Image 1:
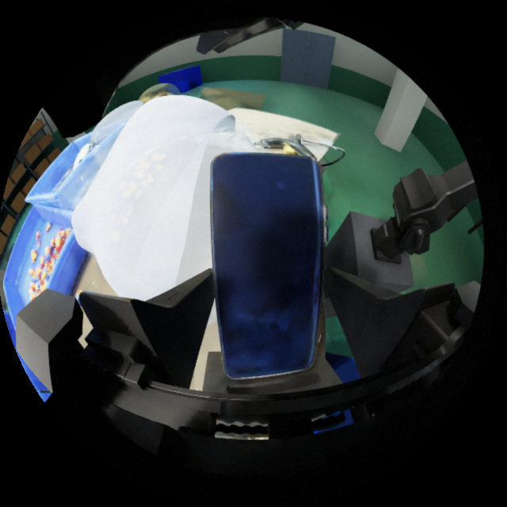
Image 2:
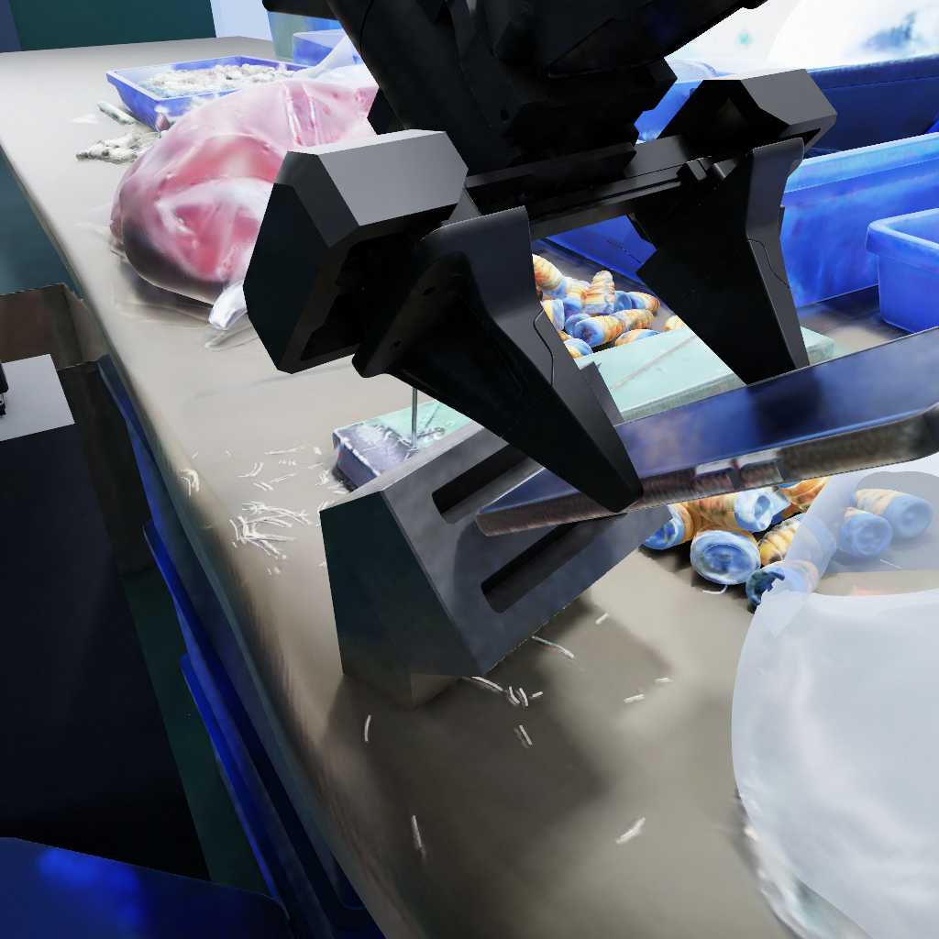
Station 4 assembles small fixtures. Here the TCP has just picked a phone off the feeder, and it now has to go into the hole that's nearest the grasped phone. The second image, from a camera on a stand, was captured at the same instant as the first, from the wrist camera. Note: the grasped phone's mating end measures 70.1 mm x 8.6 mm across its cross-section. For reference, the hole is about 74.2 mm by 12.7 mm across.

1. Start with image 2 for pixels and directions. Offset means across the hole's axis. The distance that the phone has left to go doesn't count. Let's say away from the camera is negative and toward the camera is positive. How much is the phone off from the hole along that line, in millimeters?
-4.1 mm

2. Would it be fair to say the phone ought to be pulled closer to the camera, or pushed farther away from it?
pulled

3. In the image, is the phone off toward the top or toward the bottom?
Bottom

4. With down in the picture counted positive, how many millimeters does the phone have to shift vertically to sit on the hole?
-9.4 mm

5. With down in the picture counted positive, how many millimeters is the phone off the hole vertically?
9.4 mm
